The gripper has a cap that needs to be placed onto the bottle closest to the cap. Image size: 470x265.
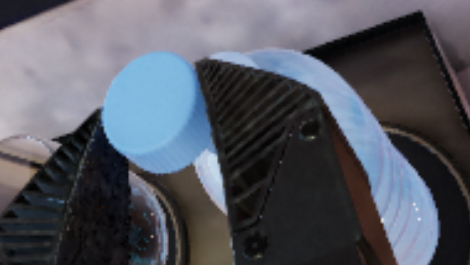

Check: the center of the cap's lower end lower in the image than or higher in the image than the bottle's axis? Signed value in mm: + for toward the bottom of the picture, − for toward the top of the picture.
15.2
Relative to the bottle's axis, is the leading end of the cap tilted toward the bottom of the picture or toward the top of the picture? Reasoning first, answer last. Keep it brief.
Leading end at x=170, y=119
10 mm back along its center line: x=153, y=105
If it were straight, that would be at x=152, y=107
The difference has a component of 2.8 px toward the top of the picture
At about 3.73 px/mm, that's 2.8 / 3.73 = 0.8 mm
Its tail end leans asin(0.8 / 10) = 5° that way, so its leading end points toward the bottom of the picture
=> Down
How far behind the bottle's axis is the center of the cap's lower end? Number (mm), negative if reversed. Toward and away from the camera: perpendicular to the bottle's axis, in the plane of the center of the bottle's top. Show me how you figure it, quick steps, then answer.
Leading end at x=170, y=119, bottle at x=222, y=91
Gap along the axis ≈ 6.3 mm
Pushed straight on, it lands at x=181, y=127
Its miss has a component of 14.8 px away from the viewer
Scale that way ≈ 2.88 px/mm
Offset = 14.8 / 2.88 = 5.1 mm
=> 5.1
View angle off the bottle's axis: 34°
